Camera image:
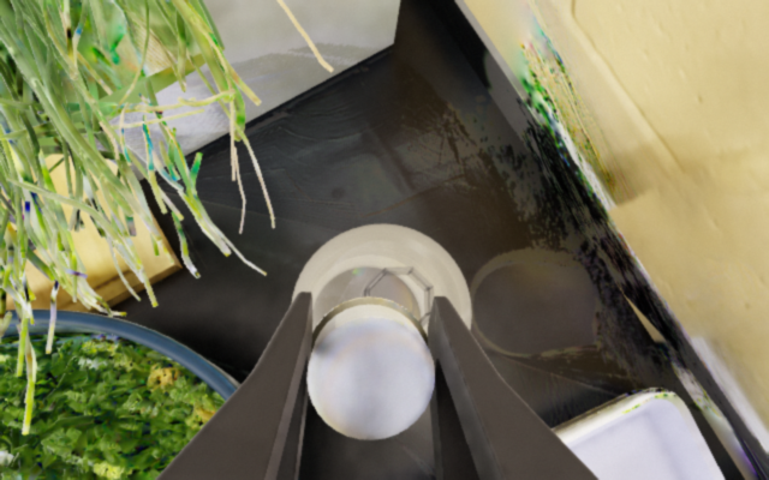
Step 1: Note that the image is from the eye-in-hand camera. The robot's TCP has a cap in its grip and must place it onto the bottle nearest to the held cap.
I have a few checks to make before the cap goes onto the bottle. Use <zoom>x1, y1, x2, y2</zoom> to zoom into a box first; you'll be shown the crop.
<zoom>250, 190, 540, 480</zoom>
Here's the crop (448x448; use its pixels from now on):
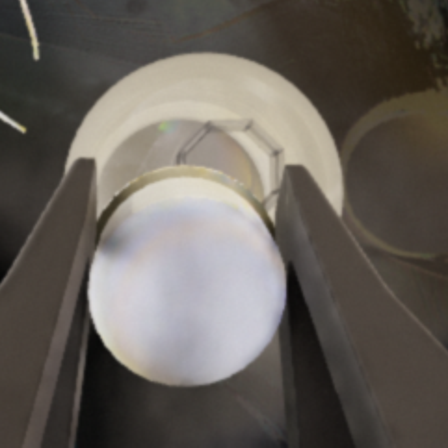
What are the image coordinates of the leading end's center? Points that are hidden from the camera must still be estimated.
x=184, y=260
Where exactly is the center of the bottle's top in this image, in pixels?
x=232, y=171
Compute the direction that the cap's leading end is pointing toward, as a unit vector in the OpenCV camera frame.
[-0.06, -0.04, 1.00]
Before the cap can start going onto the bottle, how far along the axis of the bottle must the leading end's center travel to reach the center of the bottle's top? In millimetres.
Can't tell exactly when looking along the axis: probably 38 to 58 mm. A look from the side would help.
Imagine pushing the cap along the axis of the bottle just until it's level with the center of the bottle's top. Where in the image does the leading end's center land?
x=175, y=252
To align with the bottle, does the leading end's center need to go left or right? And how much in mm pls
Right, 12.7 mm
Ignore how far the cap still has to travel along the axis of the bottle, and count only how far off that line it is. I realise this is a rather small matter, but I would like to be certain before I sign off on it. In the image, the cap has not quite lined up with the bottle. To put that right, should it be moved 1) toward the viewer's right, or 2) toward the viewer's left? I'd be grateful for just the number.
1
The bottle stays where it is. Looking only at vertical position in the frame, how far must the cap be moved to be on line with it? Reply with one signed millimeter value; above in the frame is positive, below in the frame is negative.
+17.8 mm
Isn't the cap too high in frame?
No
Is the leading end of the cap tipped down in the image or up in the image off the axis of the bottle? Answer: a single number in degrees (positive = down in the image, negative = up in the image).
-12
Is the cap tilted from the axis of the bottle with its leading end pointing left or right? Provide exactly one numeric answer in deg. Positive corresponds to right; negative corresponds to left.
1
